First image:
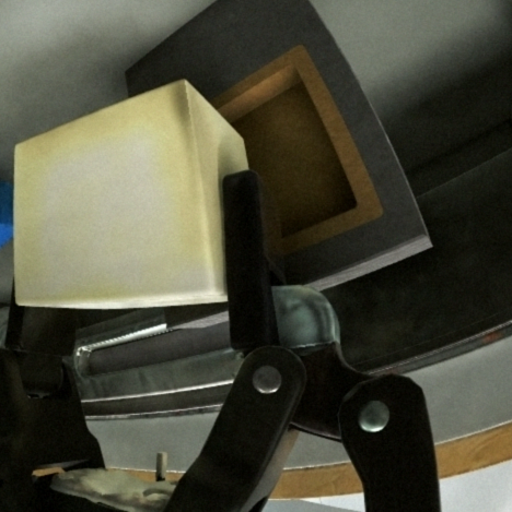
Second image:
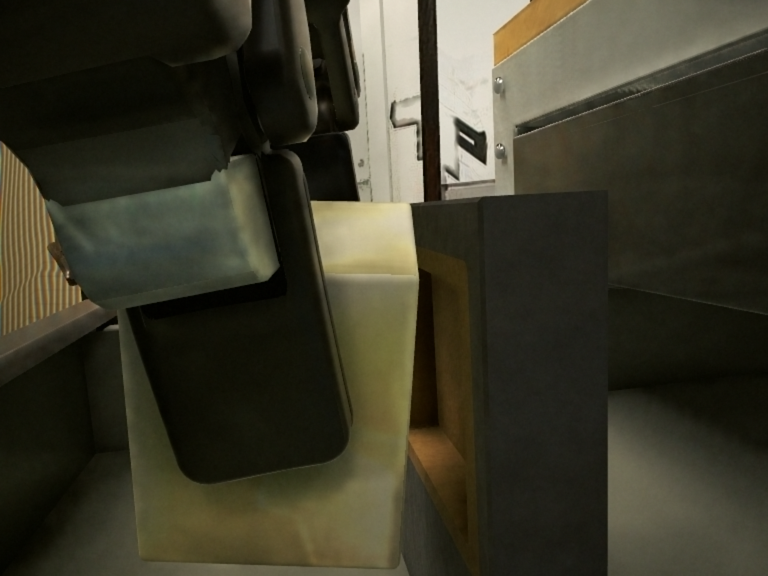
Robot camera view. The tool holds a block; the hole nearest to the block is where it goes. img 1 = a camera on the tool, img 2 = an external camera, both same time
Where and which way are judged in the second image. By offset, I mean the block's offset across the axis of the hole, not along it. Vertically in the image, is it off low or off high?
High
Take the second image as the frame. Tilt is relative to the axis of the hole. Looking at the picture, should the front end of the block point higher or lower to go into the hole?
higher
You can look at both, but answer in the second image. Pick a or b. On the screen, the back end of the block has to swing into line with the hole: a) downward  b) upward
a
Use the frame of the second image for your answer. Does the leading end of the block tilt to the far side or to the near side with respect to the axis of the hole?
near side
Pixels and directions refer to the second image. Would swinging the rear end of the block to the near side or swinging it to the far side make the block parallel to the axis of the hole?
near side
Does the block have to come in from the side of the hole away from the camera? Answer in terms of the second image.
No
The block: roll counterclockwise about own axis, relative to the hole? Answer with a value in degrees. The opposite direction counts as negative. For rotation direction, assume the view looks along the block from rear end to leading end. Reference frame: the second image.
-10
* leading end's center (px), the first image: (171, 230)
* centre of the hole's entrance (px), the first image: (242, 170)
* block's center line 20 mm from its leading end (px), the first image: (135, 219)
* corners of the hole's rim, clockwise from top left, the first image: (159, 146), (295, 60), (358, 205), (184, 278)
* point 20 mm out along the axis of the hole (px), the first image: (202, 149)
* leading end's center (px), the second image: (406, 351)
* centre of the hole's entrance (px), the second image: (423, 373)
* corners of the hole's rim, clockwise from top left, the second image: (393, 256), (458, 280), (468, 546), (402, 428)
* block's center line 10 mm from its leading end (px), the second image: (351, 348)
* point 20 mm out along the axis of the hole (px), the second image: (335, 382)
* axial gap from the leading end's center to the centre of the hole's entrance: 9 mm
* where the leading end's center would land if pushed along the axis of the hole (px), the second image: (452, 347)
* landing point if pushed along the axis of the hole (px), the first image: (189, 234)
